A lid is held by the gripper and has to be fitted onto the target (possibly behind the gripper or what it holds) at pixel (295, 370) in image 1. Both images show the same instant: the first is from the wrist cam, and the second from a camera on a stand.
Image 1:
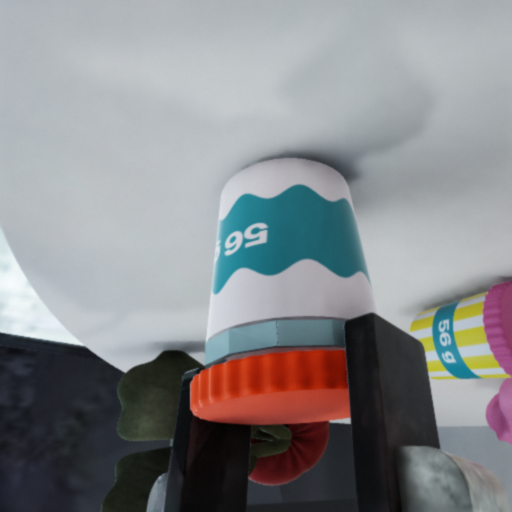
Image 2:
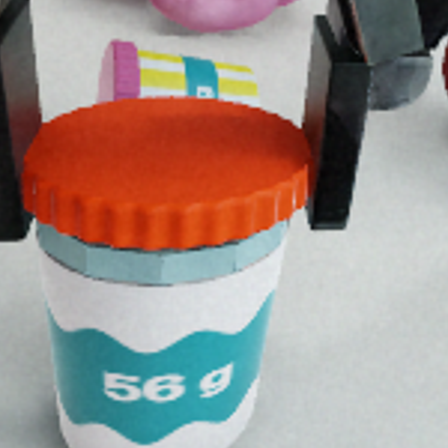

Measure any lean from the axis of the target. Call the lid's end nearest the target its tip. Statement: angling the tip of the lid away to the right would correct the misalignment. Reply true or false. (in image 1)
true
